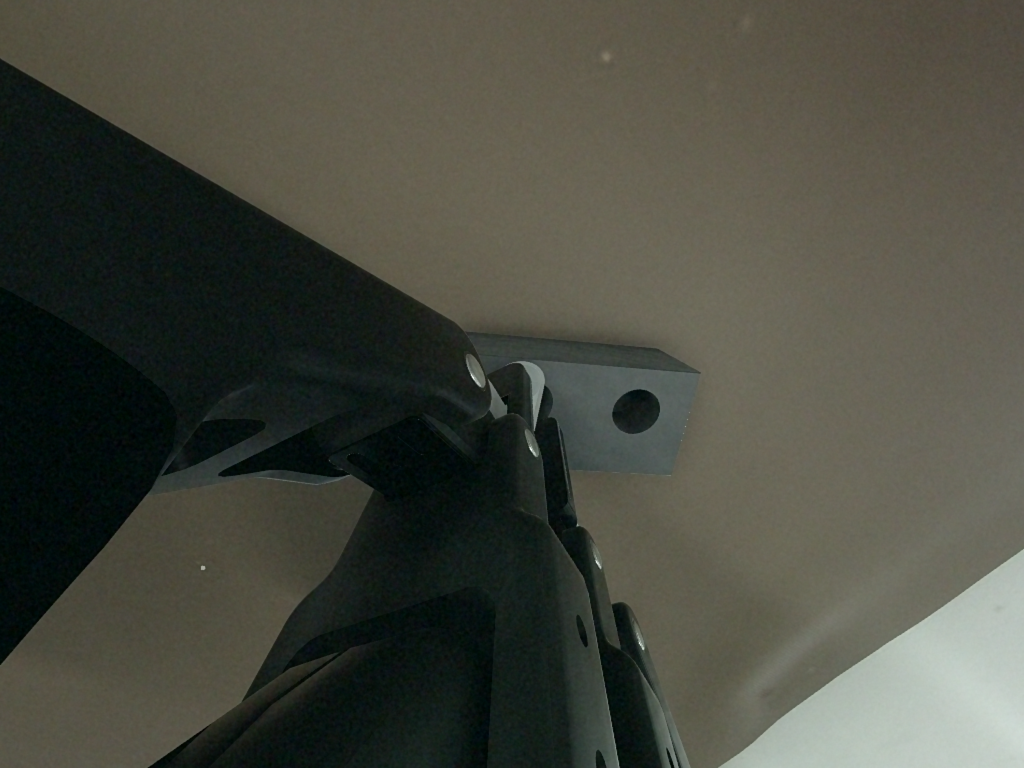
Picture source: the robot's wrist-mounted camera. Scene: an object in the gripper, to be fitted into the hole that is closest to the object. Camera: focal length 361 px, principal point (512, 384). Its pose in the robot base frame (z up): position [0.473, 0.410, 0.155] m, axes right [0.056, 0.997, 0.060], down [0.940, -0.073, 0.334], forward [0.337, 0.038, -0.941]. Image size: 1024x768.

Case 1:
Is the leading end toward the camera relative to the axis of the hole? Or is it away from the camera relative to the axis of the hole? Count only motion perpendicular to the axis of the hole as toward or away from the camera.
Toward
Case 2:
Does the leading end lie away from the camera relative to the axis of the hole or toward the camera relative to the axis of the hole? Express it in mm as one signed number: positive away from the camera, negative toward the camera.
-10.4
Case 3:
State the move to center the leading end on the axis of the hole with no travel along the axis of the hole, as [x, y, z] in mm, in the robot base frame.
[10.1, 2.3, 0.0]
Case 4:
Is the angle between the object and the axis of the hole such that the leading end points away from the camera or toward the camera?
Toward
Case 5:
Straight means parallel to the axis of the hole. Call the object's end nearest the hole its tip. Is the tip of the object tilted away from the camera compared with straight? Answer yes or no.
no
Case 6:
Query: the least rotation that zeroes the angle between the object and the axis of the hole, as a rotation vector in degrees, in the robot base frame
[-13, -9, 0]
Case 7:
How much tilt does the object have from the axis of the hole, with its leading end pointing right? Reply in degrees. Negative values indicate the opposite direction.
14.6
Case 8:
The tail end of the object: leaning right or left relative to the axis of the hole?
Left
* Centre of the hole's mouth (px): (528, 404)
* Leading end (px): (521, 381)
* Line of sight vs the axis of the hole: 23.6 degrees
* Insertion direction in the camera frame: [-0.06, -0.33, 0.94]
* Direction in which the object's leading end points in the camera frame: [0.16, -0.48, 0.86]
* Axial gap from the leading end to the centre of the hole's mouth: 3.4 mm
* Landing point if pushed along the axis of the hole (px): (521, 378)
